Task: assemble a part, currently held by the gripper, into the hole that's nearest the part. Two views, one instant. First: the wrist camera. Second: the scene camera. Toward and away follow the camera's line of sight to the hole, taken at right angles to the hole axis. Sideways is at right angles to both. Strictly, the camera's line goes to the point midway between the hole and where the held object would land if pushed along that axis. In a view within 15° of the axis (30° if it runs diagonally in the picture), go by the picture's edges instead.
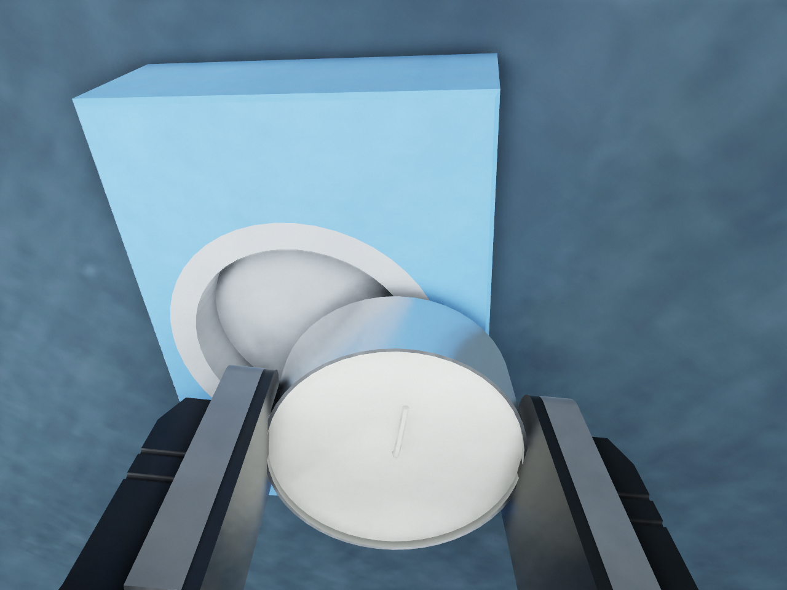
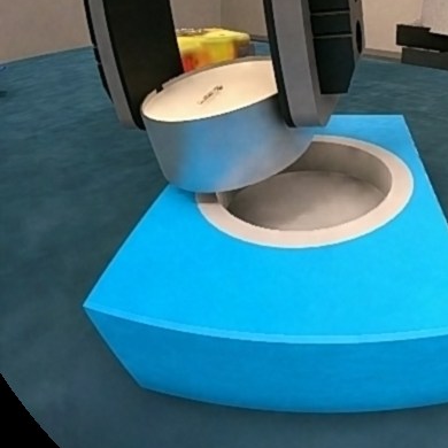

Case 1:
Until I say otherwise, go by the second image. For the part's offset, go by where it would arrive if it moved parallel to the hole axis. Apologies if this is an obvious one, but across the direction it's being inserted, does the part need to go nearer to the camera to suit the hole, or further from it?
nearer
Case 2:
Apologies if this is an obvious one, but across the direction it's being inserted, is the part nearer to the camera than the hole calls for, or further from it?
further
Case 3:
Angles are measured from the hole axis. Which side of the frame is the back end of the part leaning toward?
Left
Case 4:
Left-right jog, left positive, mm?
-14.5 mm
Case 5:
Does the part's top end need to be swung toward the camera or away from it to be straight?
The top end needs to be swung away from the camera.
